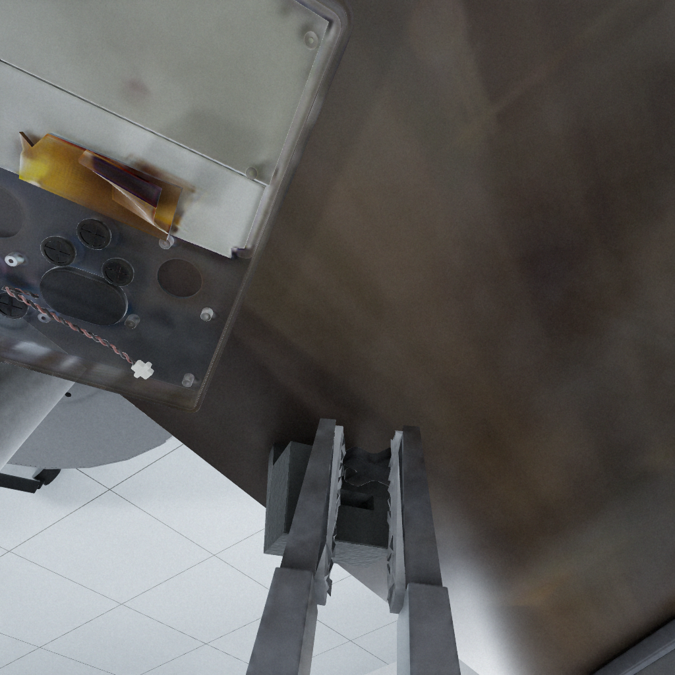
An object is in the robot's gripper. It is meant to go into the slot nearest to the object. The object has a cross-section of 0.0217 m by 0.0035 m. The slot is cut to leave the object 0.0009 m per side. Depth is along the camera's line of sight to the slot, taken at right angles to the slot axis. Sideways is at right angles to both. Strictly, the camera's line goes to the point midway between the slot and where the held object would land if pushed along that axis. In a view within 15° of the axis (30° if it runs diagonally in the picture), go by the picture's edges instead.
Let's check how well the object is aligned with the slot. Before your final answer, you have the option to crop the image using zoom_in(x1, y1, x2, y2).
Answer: zoom_in(280, 390, 430, 540)
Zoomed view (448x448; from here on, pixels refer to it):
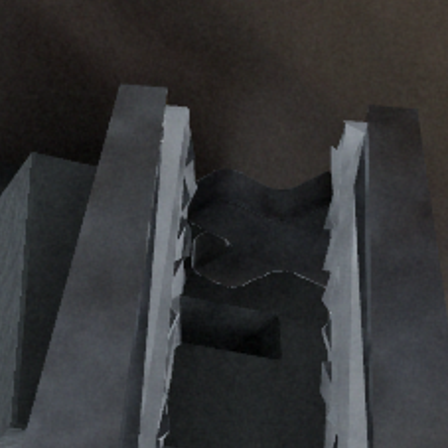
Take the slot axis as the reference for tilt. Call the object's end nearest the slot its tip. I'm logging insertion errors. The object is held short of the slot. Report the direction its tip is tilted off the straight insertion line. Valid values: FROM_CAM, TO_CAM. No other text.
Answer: TO_CAM
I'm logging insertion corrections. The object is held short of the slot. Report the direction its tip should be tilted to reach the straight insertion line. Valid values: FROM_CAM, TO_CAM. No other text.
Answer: FROM_CAM
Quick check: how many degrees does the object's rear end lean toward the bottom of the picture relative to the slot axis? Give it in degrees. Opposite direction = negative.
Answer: 13.3
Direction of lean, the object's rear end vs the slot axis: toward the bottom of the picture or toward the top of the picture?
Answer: Down
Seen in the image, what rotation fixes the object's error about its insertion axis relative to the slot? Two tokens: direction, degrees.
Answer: anticlockwise 3.1
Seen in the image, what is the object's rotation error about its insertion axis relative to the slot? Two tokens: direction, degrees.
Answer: clockwise 3.1
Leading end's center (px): (209, 265)
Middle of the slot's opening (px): (187, 319)
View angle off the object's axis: 47.9 degrees
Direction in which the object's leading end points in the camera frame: [-0.66, 0.51, 0.55]
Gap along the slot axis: 9.3 mm
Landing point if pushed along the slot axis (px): (172, 301)
